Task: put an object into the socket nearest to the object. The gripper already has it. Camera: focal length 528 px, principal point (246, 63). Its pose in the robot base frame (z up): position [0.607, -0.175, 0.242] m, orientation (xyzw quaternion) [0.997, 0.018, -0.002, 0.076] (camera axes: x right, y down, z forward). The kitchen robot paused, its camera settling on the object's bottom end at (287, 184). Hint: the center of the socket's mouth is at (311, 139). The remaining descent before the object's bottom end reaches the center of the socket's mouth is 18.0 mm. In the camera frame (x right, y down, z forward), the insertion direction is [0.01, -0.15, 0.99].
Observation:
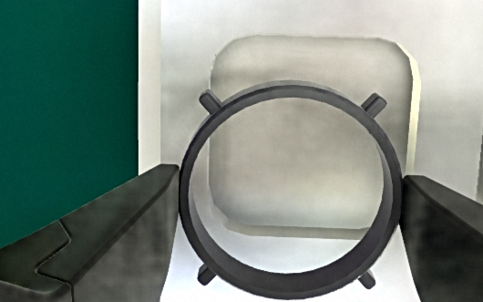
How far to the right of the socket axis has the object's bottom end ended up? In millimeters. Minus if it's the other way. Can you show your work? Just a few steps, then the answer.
Leading end at (287, 184), socket at (311, 139)
Gap along the axis ≈ 18.0 mm
Pushed straight in, it lands at (282, 157)
Its miss has a component of 32.4 px to the left
Scale that way ≈ 4.0 px/mm
Offset = 32.4 / 4.0 = 8.1 mm
Answer: -8.1

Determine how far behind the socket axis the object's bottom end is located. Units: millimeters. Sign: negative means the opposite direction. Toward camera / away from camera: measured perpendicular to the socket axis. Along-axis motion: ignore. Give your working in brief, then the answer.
Leading end at (287, 184), socket at (311, 139)
Gap along the axis ≈ 18.0 mm
Pushed straight in, it lands at (282, 157)
Its miss has a component of 9.4 px away from the viewer
Scale that way ≈ 3.85 px/mm
Offset = 9.4 / 3.85 = 2.4 mm
Answer: 2.4

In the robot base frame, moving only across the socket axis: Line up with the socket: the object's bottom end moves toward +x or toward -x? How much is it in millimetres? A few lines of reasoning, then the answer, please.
Move to the right ≈ 8.1 mm, along [0.95, 0.31, 0.00]
Move away from the viewer ≈ -2.4 mm, along [0.31, -0.95, 0.00]
x: 8.1 × 0.95 + -2.4 × 0.31 = 7.0 mm
Answer: +x, 7.0 mm

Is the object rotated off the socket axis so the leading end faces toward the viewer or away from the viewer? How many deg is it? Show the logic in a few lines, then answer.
If it were straight, the object would be seen about 22° from end-on
It's seen about 22° from end-on
Its back end leans 22 - 22 = 0°
Answer: 0°

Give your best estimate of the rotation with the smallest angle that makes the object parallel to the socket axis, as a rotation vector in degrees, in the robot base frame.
[0, 0, 0]

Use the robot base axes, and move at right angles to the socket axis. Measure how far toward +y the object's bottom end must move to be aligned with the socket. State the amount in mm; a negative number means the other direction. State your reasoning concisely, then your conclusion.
Move to the right ≈ 8.1 mm, along [0.95, 0.31, 0.00]
Move away from the viewer ≈ -2.4 mm, along [0.31, -0.95, 0.00]
y: 8.1 × 0.31 + -2.4 × -0.95 = 4.8 mm
Answer: 4.8

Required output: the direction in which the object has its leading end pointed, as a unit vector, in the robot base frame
[0.00, -0.01, -1.00]

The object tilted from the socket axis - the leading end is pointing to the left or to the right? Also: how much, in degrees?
0°
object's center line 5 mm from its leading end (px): (289, 193)
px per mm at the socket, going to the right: 4.0
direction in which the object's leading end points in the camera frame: [0.00, -0.14, 0.99]
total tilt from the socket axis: 0°
